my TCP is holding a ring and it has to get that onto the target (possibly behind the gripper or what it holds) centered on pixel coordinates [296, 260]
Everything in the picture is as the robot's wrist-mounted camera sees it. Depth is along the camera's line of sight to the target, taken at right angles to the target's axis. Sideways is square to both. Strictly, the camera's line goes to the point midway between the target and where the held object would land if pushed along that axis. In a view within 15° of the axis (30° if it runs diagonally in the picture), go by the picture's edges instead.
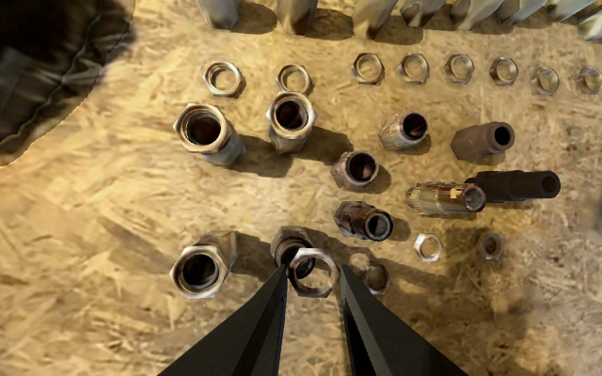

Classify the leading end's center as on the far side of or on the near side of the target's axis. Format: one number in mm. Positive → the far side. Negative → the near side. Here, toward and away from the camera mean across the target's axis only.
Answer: 6.9
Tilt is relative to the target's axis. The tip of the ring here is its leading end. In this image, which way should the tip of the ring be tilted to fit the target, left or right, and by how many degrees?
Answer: Left, 14 degrees
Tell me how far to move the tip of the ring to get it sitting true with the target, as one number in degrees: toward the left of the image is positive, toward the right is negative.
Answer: 14°
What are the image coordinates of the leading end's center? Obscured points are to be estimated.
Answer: (313, 271)
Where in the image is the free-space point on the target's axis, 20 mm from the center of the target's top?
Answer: (301, 274)
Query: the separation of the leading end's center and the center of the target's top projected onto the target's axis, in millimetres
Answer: 6.3
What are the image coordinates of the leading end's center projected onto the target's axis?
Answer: (298, 264)
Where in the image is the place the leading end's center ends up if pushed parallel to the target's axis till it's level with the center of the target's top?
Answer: (311, 267)
